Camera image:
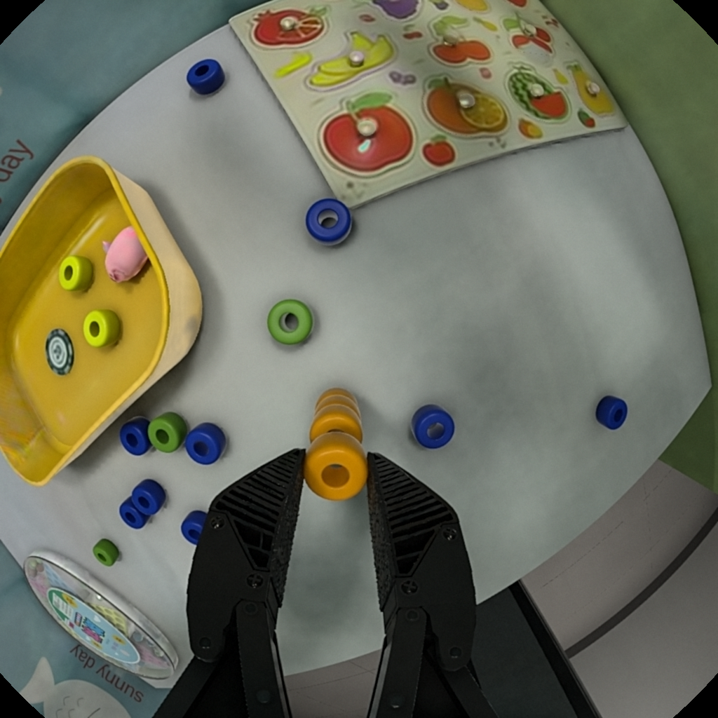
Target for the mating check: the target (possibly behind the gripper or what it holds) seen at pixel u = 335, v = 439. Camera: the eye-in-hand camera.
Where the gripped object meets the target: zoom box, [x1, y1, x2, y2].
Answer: [280, 380, 390, 490]
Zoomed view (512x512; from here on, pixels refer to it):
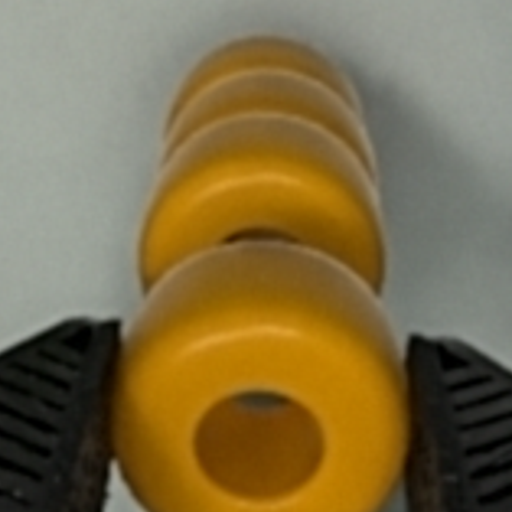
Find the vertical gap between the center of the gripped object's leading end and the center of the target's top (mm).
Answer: 14.1
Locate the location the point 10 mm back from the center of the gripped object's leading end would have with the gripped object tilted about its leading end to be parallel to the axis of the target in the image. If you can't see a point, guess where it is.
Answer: (260, 403)
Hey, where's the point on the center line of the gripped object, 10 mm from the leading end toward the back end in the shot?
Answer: (260, 402)
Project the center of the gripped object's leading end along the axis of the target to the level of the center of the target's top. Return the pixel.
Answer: (265, 299)
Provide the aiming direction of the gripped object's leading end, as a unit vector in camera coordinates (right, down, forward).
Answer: [-0.05, -0.16, 0.99]
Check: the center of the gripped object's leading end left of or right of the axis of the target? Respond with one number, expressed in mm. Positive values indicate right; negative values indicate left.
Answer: 0.7
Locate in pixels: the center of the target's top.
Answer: (260, 278)
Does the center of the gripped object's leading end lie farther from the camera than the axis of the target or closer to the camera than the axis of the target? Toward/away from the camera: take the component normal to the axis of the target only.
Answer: farther
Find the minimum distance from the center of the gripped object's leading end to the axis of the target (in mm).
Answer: 2.6
